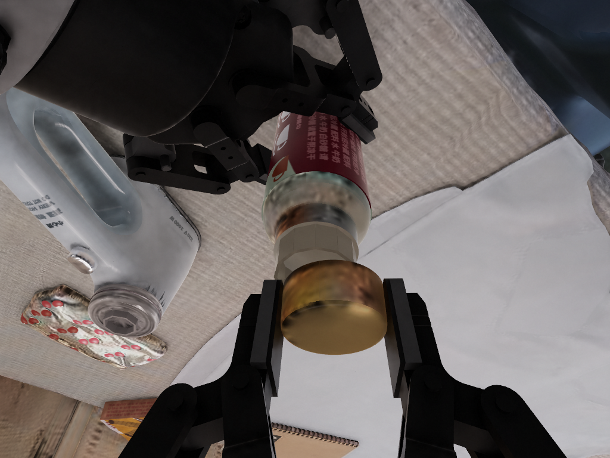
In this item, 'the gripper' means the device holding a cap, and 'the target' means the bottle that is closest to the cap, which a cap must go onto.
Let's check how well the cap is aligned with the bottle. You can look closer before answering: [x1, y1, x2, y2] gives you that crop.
[210, 190, 420, 400]
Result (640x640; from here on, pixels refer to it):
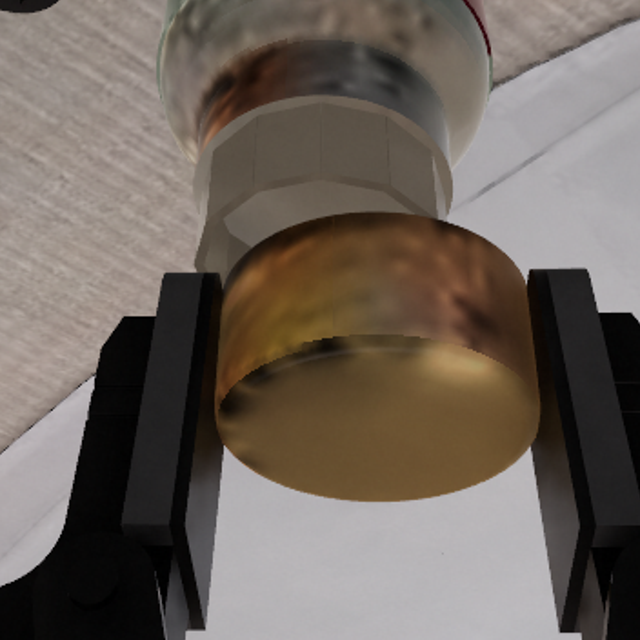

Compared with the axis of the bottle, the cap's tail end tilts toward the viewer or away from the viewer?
Away

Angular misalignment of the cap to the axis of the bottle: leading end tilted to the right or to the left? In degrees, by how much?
Right, 1 degree

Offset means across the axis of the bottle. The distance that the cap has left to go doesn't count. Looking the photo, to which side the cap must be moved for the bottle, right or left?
Left

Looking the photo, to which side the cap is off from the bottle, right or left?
Right

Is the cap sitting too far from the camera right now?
Yes

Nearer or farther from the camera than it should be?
farther
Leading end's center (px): (373, 306)
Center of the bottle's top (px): (321, 264)
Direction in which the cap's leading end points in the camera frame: [0.03, -0.73, 0.69]
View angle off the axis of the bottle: 48 degrees
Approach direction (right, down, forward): [0.02, -0.66, 0.75]
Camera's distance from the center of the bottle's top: 16.3 cm
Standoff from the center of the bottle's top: 5.7 mm
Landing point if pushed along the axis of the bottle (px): (372, 273)
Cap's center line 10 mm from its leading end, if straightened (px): (376, 367)
